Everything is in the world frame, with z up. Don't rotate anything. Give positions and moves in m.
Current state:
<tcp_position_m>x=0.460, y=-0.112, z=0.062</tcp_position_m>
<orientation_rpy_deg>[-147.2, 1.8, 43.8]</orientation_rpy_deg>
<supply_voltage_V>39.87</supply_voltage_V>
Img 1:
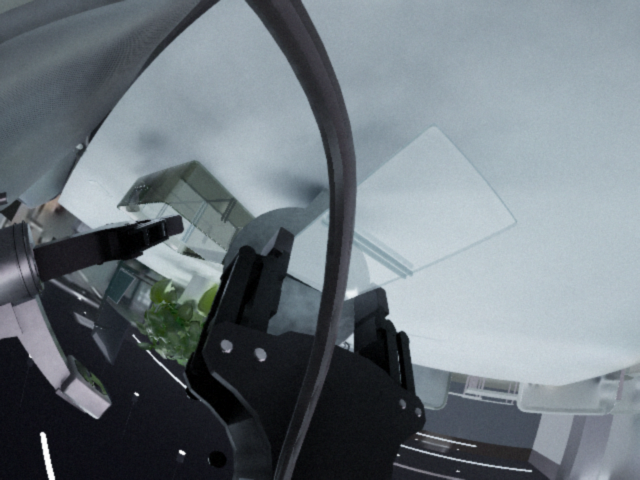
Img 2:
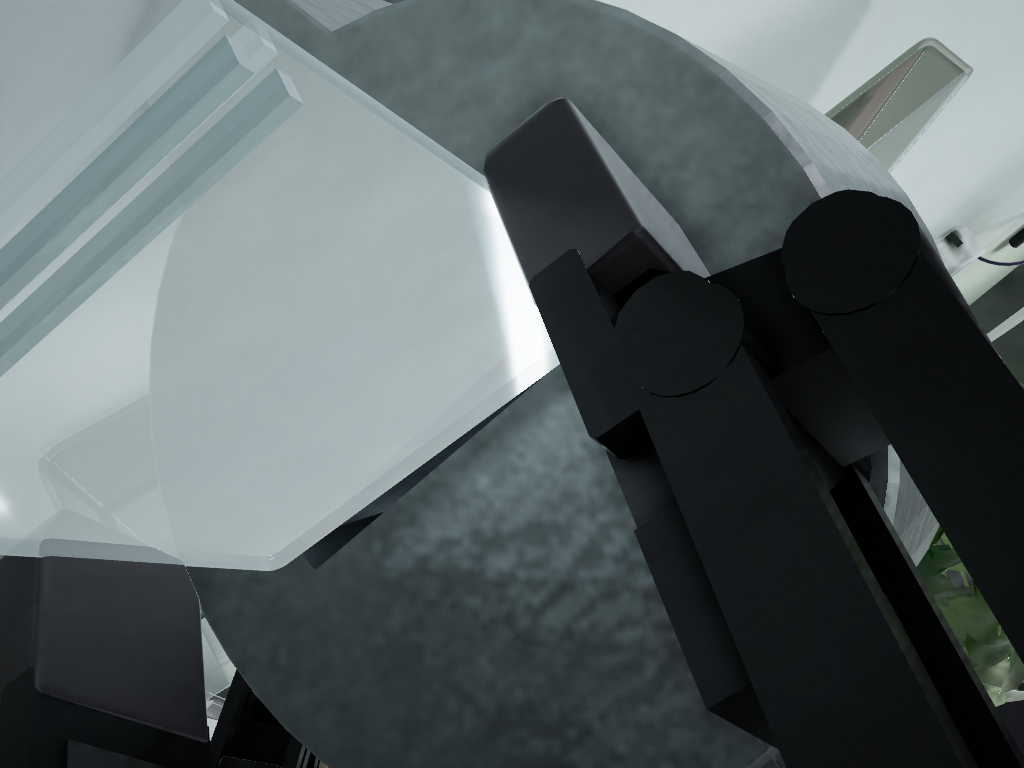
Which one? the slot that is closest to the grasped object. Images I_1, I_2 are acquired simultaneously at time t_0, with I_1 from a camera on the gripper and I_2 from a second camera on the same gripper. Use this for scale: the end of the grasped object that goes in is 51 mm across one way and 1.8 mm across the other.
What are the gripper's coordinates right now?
x=0.460, y=-0.112, z=0.062
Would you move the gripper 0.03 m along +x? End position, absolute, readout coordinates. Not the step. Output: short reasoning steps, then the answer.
Now at x=0.460, y=-0.112, z=0.062
Move by x=0.030, y=0.000, z=0.000
x: 0.460 + 0.030 = 0.490
y: -0.112 + 0.000 = -0.112
z: 0.062 + 0.000 = 0.062
Answer: x=0.490, y=-0.112, z=0.062
